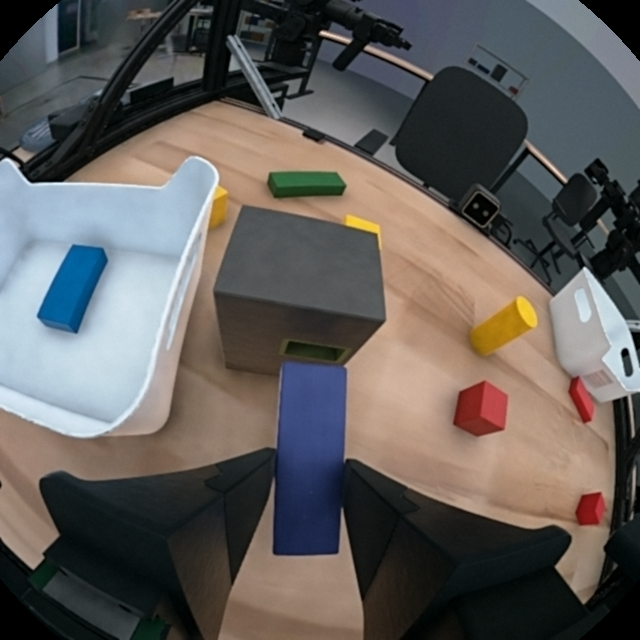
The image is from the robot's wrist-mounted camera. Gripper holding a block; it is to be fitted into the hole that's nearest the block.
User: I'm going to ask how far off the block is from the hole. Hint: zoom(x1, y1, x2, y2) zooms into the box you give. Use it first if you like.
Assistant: zoom(130, 240, 500, 610)
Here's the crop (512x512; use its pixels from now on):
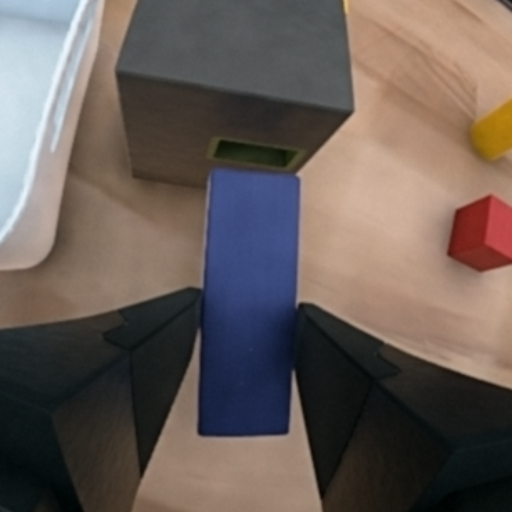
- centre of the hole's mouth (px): (254, 154)
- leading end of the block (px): (252, 176)
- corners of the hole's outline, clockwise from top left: (219, 139), (299, 151), (285, 168), (212, 157)
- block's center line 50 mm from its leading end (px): (244, 347)
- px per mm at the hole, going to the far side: 1.2
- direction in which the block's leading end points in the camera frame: [0.05, -0.93, 0.37]
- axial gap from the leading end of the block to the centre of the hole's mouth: 12.2 mm
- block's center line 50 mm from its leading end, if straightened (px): (242, 351)
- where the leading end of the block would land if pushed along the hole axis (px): (255, 139)
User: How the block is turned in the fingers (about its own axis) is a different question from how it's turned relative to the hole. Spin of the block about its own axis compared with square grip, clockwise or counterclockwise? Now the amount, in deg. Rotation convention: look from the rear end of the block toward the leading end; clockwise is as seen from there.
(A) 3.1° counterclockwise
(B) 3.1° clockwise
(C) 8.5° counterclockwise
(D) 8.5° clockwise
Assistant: D
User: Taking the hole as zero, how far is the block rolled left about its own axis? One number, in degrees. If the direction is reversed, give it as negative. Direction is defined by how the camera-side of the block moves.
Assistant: 2.5
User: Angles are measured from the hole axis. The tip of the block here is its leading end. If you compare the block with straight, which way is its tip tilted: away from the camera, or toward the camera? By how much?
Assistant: Toward the camera, 8.3 degrees
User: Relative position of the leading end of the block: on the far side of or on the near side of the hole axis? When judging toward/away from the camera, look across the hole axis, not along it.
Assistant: near side
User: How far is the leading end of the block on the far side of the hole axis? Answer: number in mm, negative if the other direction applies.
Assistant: -12.1
